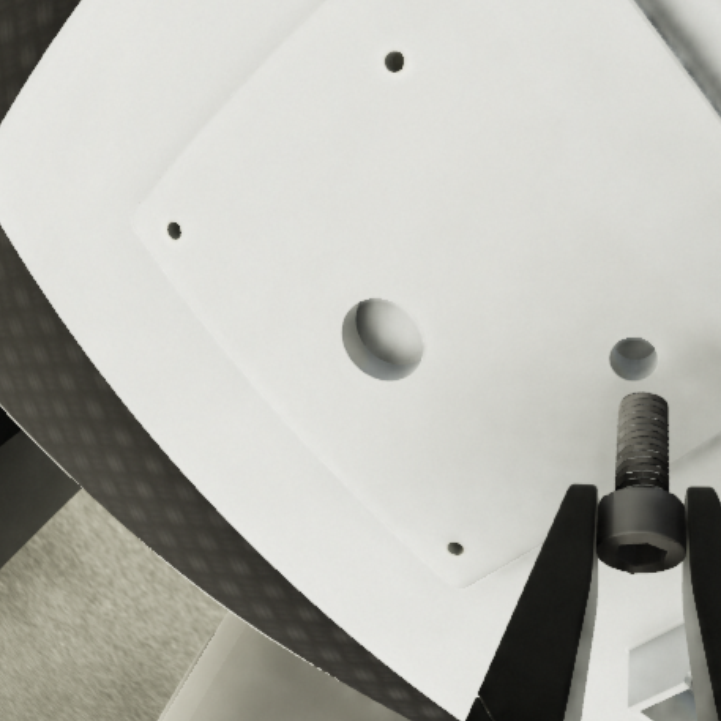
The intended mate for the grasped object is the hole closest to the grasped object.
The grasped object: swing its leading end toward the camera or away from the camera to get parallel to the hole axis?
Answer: Away
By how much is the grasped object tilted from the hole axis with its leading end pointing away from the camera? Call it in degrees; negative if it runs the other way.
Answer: -22
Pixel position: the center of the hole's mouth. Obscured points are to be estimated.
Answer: (633, 359)
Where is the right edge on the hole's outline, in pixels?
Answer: (657, 360)
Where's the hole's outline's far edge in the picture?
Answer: (632, 380)
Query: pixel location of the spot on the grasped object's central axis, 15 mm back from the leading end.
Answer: (642, 480)
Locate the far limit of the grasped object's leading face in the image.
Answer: (642, 421)
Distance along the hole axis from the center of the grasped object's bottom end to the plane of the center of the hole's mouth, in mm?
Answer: 17.4 mm
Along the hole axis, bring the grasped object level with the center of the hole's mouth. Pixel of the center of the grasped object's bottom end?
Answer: (644, 361)
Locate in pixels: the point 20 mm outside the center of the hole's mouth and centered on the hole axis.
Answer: (630, 411)
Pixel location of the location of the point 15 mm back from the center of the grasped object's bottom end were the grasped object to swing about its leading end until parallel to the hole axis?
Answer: (642, 453)
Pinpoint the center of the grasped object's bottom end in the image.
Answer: (643, 405)
